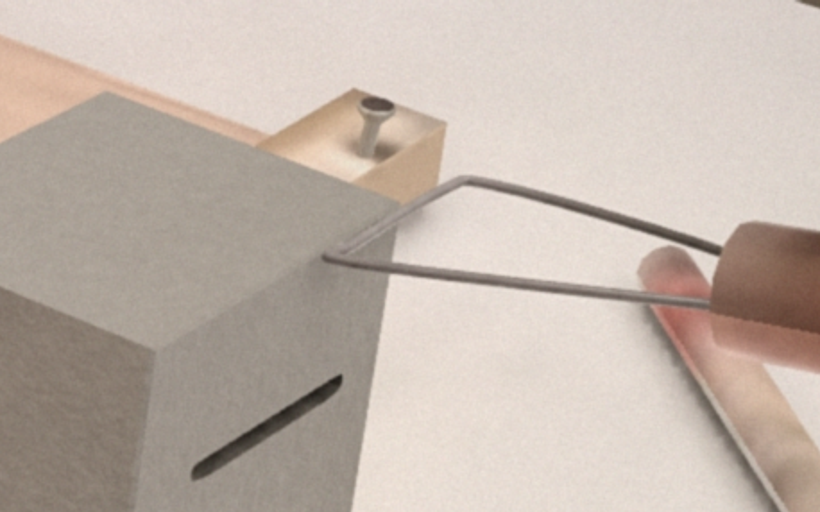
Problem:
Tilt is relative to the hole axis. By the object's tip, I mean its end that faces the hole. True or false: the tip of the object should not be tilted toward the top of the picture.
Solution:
False
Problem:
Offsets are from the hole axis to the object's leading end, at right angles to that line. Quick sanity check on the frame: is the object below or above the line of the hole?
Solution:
Above
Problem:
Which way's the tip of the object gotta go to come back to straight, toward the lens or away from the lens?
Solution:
Toward
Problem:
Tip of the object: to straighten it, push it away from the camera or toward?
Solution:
Toward
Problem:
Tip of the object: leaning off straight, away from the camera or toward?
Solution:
Away
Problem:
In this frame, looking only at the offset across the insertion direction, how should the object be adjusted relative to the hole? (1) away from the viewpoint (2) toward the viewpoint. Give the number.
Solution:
2
